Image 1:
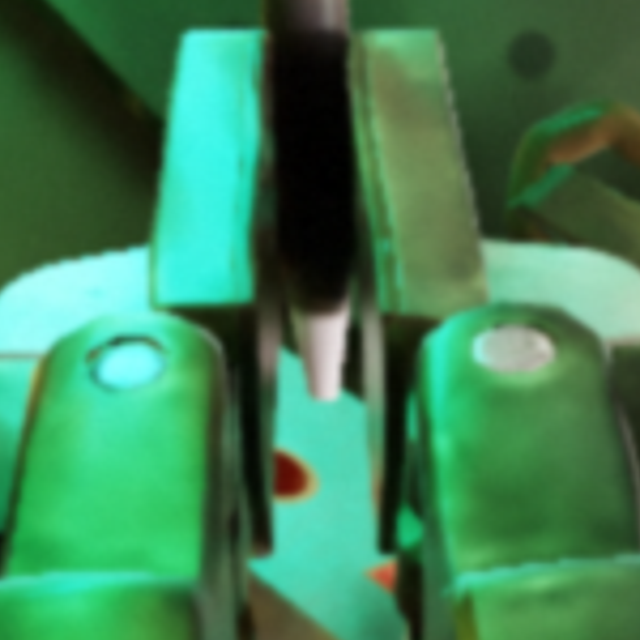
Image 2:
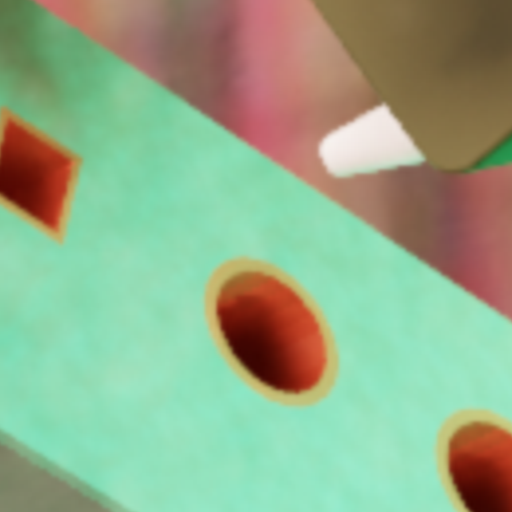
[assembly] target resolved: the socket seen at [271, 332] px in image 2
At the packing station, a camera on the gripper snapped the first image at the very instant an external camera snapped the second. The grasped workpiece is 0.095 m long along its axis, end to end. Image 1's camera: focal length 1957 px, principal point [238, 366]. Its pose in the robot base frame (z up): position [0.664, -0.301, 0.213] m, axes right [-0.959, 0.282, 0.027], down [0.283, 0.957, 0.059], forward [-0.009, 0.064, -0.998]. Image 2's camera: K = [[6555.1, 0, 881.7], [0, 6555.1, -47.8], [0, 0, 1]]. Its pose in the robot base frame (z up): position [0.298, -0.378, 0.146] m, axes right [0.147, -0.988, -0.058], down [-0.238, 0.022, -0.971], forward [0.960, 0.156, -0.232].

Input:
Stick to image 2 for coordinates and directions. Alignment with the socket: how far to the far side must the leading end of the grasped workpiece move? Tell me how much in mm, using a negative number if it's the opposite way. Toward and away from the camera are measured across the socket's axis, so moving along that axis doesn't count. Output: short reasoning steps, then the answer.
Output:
Image 2: leading end at [330, 157], socket at [271, 332]
Image 1: leading end at [323, 398], socket at [265, 471]
Let g be the gap along the axis, d the offset away from image 2's camera, and s the offset downward in image 2
s ≈ -7.7 mm
In image 2 it looks 7.5 mm out along the axis: 0.74 g + 0.67 d + 0.01 s = 7.5
In image 1 it looks 3.7 mm across the axis (right is positive): -0.99 d - 0.1 s = 3.7
Solving: g = 12.9 mm, d = -3.0 mm
=> 3.0
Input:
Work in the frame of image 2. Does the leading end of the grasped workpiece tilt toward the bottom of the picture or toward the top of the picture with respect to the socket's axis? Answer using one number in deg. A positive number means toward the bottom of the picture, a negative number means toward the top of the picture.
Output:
-6
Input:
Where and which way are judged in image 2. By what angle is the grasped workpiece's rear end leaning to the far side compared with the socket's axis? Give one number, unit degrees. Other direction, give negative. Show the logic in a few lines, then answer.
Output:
If it were straight, the grasped workpiece would be seen about 49° from end-on
It's seen about 61° from end-on
Its rear end leans 61 - 49 = 12° to the far side, so its leading end points to the near side
=> 12
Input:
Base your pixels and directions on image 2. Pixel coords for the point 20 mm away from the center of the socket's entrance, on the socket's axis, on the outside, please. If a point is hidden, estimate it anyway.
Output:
[503, 219]
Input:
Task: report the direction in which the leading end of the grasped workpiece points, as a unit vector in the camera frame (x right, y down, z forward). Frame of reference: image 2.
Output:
[-0.86, 0.31, 0.41]
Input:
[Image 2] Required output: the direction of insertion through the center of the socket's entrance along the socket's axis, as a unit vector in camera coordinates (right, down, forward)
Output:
[-0.73, 0.36, 0.59]
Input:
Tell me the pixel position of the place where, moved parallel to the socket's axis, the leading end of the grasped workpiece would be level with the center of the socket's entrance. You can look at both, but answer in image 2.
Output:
[184, 231]
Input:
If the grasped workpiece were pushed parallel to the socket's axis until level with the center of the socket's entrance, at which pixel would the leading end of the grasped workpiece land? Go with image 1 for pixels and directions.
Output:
[300, 522]
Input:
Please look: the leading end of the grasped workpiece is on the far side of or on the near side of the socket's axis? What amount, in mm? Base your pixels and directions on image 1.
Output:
7.3 mm to the near side
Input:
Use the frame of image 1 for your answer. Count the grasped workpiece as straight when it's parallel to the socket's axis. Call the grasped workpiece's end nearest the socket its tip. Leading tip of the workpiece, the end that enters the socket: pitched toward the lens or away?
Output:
Toward the lens
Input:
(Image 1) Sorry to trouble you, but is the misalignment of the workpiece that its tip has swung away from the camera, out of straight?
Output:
No
